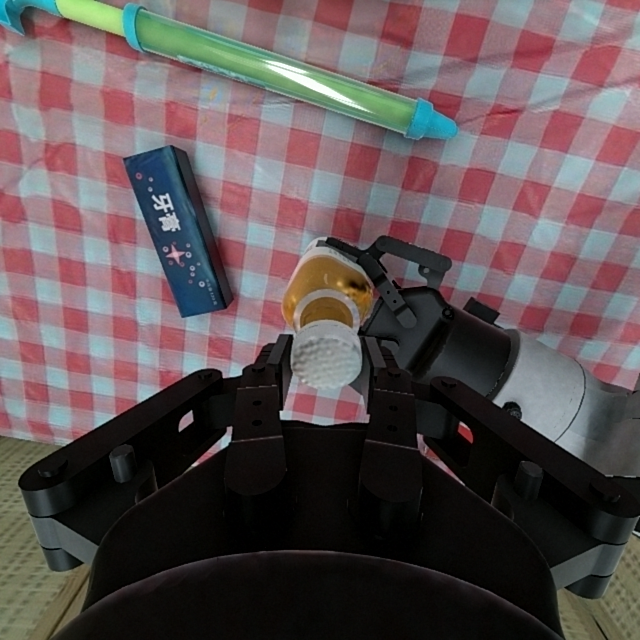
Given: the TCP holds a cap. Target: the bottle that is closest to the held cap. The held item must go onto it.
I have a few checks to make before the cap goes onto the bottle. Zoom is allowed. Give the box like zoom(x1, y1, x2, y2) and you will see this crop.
zoom(270, 290, 390, 410)
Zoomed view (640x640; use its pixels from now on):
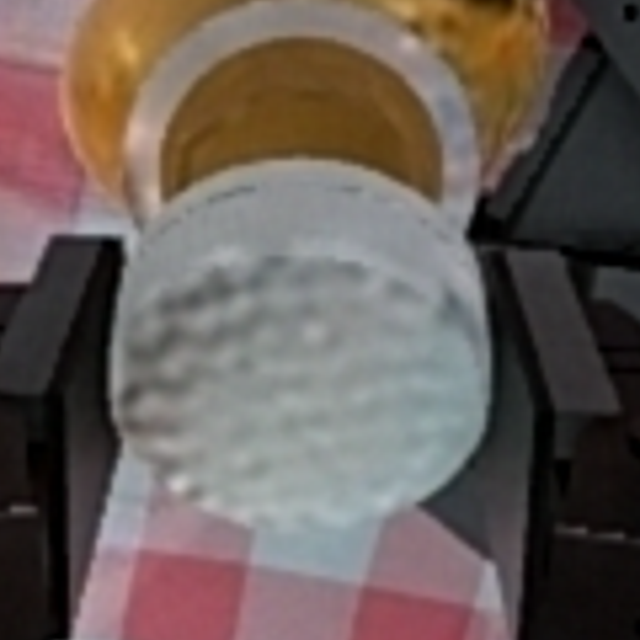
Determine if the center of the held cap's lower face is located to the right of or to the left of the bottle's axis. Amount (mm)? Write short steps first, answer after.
Leading end at (301,310), bottle at (300,208)
Gap along the axis ≈ 24.5 mm
Pushed straight on, it lands at (302,210)
Its miss has a component of 2.2 px to the right
Scale that way ≈ 8.97 px/mm
Offset = 2.2 / 8.97 = 0.2 mm
Final answer: 0.2 mm right
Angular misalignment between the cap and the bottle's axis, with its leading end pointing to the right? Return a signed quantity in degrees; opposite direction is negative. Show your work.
Leading end at (301,310)
10 mm back along its center line: (299,377)
If it were straight, that would be at (300,359)
The difference has a component of 1.3 px to the left
At about 10.82 px/mm, that's 1.3 / 10.82 = 0.1 mm
Its tail end leans asin(0.1 / 10) = 1° that way, so its leading end points to the right
Final answer: 1
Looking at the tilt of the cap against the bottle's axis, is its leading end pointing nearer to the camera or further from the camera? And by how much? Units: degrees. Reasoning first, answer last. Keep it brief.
Leading end at (301,310)
10 mm back along its center line: (299,377)
If it were straight, that would be at (300,359)
The difference has a component of 19.3 px further from the camera
At about 9.56 px/mm, that's 19.3 / 9.56 = 2.0 mm
Its tail end leans asin(2.0 / 10) = 12° that way, so its leading end points nearer to the camera
Final answer: 12° nearer
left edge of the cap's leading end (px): (119,305)
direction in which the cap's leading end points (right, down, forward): [0.04, -0.55, 0.84]
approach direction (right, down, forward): [0.02, -0.37, 0.93]
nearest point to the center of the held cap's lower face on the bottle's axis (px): (298,307)
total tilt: 12°
